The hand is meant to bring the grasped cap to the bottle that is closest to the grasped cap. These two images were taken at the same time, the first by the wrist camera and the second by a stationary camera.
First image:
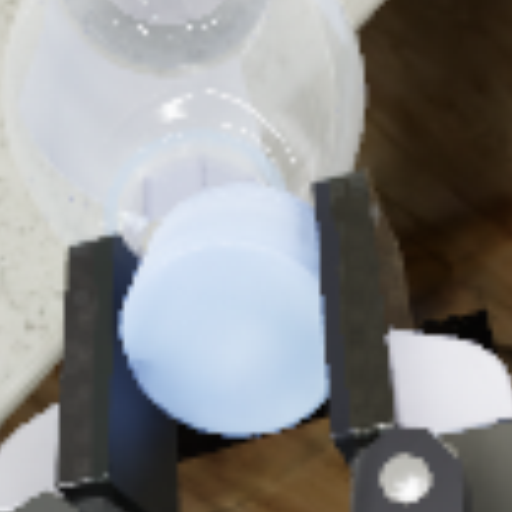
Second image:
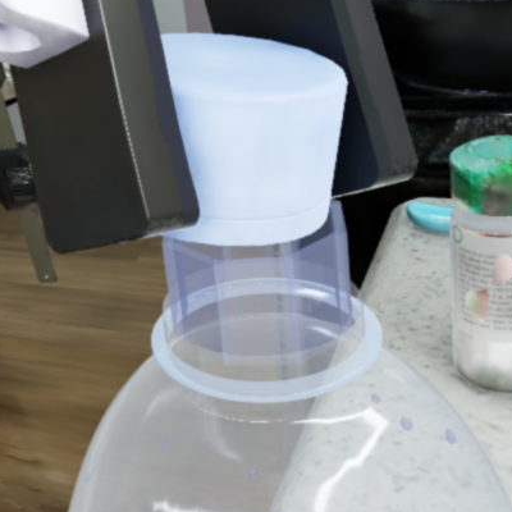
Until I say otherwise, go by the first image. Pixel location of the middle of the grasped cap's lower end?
(247, 279)

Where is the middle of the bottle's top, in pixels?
(203, 267)

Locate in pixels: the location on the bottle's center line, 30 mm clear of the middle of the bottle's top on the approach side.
(216, 383)

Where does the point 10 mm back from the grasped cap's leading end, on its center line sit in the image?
(238, 313)

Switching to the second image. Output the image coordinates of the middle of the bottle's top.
(251, 222)

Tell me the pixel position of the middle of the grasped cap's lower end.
(206, 197)

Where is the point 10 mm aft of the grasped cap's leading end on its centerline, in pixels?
(214, 124)

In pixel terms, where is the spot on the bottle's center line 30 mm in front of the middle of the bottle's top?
(229, 4)

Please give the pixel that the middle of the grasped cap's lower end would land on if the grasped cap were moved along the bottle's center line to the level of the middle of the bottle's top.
(210, 235)

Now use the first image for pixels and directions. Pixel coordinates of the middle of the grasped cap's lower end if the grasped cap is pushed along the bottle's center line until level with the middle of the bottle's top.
(244, 261)

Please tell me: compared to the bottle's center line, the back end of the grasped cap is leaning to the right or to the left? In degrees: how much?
12 deg left

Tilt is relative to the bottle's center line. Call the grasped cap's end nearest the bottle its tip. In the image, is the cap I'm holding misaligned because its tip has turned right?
Yes

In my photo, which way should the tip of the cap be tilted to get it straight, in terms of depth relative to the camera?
Toward the camera

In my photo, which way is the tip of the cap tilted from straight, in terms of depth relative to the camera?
Away from the camera

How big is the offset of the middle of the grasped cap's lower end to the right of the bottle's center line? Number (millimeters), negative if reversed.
6.2
